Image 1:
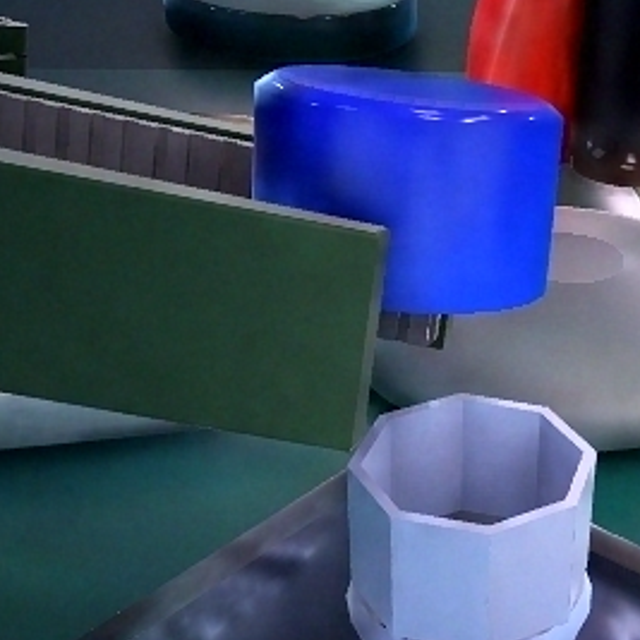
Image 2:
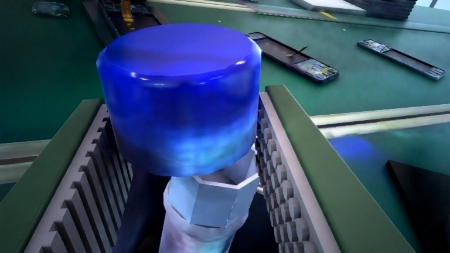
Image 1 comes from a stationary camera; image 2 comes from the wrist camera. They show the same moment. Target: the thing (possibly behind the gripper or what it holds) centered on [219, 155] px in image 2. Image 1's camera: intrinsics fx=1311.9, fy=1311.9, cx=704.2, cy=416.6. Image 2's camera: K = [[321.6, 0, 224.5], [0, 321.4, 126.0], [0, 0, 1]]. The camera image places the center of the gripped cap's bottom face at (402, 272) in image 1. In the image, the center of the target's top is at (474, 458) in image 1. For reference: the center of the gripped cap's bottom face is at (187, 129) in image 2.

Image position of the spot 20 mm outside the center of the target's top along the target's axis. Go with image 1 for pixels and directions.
(477, 308)
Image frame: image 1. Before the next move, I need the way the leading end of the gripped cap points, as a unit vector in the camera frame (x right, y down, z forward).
[-0.14, 0.93, 0.33]
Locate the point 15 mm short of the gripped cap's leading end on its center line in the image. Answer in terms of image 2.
(182, 73)
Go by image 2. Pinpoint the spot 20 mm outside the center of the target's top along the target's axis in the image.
(234, 101)
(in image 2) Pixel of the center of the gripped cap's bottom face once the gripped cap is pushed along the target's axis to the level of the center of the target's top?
(178, 177)
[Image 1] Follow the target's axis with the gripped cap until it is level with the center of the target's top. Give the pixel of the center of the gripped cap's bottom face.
(403, 390)
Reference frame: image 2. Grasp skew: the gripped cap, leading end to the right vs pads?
No
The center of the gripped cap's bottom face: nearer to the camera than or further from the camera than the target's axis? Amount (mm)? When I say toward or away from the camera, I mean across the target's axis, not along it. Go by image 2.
Nearer, 13.6 mm
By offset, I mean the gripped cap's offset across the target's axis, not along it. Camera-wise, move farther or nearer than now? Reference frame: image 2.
Farther
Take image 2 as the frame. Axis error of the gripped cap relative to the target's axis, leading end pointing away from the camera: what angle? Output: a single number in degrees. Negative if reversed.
1
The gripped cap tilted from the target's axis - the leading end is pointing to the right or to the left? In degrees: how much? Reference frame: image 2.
Right, 13 degrees
